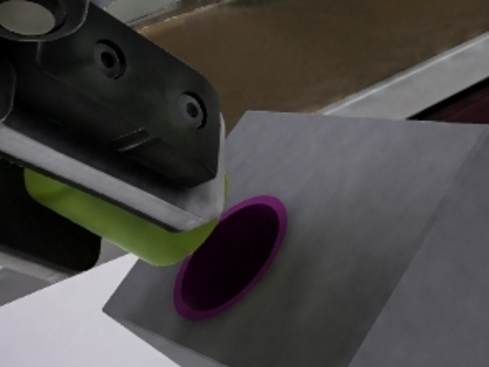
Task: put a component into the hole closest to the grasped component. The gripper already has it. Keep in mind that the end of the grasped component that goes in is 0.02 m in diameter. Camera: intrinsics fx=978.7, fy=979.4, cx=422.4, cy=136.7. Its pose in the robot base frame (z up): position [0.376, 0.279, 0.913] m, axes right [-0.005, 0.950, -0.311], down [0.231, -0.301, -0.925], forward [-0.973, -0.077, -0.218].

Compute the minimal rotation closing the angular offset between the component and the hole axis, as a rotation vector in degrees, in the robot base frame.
[-2, -11, -3]

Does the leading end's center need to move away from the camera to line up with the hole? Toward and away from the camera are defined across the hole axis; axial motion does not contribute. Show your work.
Leading end at [183, 211], hole at [229, 255]
Gap along the axis ≈ 10.8 mm
Pushed straight in, it lands at [228, 248]
Its miss has a component of 5.0 px away from the camera
Scale that way ≈ 2.9 px/mm
Offset = 5.0 / 2.9 = 1.7 mm
Answer: no

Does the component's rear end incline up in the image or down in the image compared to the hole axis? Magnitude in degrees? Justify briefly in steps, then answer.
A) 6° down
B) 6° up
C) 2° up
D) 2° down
Leading end at [183, 211]
10 mm back along its center line: [137, 182]
If it were straight, that would be at [138, 173]
The difference has a component of 7.4 px down in the image
At about 6.6 px/mm, that's 7.4 / 6.6 = 1.1 mm
Its rear end leans asin(1.1 / 10) = 6° that way, so its leading end points up in the image
Answer: A

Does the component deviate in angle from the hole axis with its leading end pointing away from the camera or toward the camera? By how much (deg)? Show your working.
If it were straight, the component would be seen about 65° from end-on
It's seen about 56° from end-on
Its rear end leans 65 - 56 = 9° toward the camera, so its leading end points away from the camera
Answer: away, 9°

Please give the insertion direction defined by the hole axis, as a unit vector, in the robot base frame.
[-0.38, 0.32, -0.87]

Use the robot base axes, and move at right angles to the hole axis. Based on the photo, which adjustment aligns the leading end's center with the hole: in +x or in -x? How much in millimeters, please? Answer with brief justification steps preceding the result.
Move down in the image ≈ 0.9 mm, along [0.38, -0.80, -0.46]
Move away from the camera ≈ -1.7 mm, along [-0.84, -0.51, 0.18]
x: 0.9 × 0.38 + -1.7 × -0.84 = 1.8 mm
Answer: +x, 1.8 mm
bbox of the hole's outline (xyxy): [181, 203, 279, 311]
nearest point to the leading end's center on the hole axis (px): [183, 218]
